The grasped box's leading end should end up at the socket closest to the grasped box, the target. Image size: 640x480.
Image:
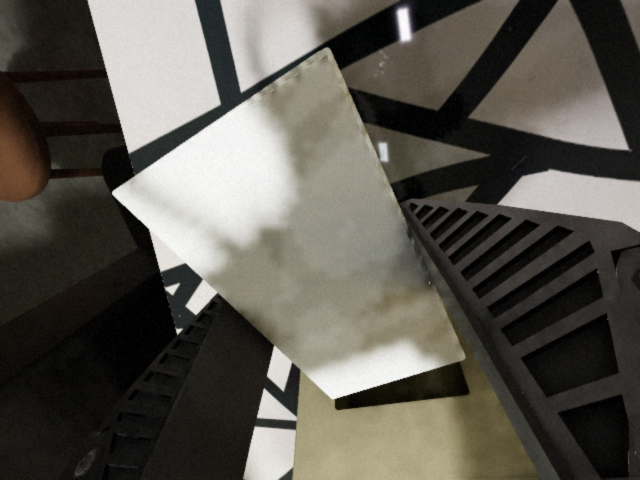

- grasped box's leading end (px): [377, 312]
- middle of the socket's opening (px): [384, 325]
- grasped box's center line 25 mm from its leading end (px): [357, 280]
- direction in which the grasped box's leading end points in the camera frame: [0.49, 0.72, 0.50]
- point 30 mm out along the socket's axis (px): [366, 296]
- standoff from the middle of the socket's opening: 14.3 mm
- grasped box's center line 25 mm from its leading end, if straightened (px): [360, 284]
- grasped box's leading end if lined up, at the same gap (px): [376, 312]
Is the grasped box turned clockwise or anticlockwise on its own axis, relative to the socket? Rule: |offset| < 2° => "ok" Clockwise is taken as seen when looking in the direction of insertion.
anticlockwise
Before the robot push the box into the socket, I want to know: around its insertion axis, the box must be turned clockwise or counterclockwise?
Clockwise
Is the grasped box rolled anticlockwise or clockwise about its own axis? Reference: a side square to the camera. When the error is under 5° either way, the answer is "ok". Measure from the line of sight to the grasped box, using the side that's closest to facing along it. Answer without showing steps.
clockwise
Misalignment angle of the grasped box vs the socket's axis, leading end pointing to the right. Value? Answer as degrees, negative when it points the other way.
0
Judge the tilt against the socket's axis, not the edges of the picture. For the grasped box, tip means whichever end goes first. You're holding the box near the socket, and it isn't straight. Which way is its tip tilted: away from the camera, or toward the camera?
toward
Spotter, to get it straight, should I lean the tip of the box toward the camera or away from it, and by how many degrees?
Away from the camera, 8°
